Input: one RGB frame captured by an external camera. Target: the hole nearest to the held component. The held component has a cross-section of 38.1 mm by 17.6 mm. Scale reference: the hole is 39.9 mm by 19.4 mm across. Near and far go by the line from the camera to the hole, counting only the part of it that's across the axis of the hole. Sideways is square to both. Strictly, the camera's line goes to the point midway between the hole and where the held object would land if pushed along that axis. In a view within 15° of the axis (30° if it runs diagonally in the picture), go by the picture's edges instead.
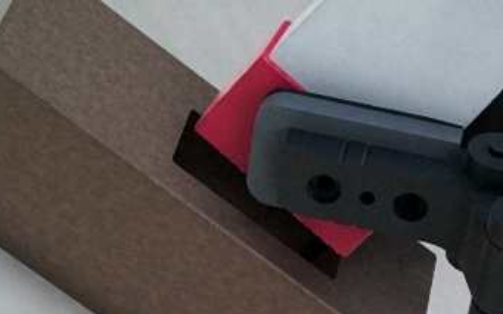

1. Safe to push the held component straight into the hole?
Not yet. Turn the held component 8° anticlockwise, as seen from its back end. Then guide it straight in.
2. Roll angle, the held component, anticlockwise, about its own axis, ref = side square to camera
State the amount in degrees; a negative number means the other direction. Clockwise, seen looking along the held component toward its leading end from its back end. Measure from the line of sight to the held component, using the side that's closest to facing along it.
7
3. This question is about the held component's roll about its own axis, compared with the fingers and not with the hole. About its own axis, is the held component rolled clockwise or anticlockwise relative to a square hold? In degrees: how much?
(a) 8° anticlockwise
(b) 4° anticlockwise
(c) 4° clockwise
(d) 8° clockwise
d
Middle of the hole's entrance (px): (262, 194)
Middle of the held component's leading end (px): (282, 173)
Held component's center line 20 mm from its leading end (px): (345, 109)
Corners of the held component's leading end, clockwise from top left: (220, 89), (366, 216), (344, 259), (192, 129)
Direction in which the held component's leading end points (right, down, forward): [-0.62, 0.58, 0.53]
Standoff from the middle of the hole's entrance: 6.3 mm
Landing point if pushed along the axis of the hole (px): (262, 193)
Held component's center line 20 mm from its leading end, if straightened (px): (346, 109)
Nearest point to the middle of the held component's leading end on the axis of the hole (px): (282, 174)
